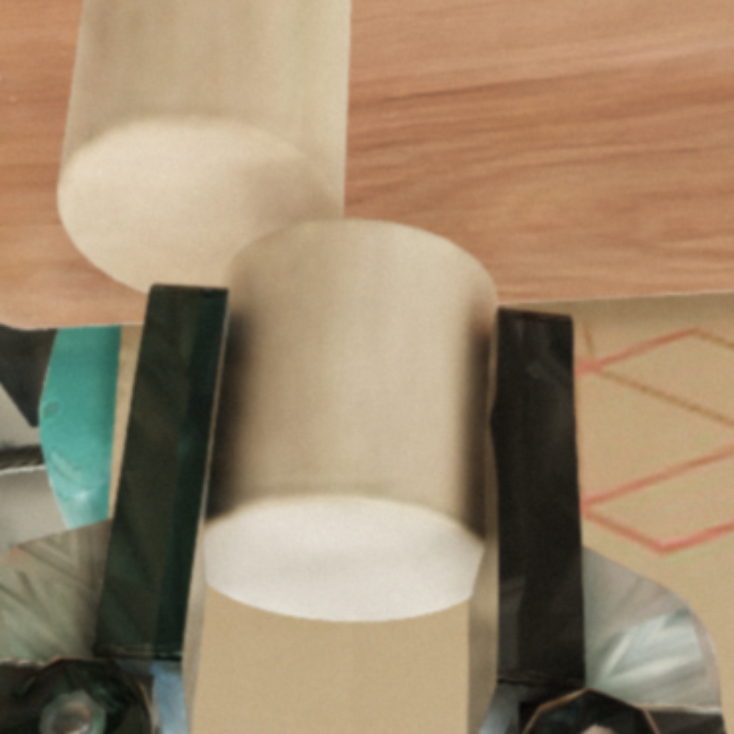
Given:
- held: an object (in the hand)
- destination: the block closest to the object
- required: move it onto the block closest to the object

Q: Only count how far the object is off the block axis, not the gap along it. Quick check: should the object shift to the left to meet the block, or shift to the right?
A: It should shift to the left.

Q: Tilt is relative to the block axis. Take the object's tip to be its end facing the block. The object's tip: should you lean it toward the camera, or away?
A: away

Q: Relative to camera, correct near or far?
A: Far
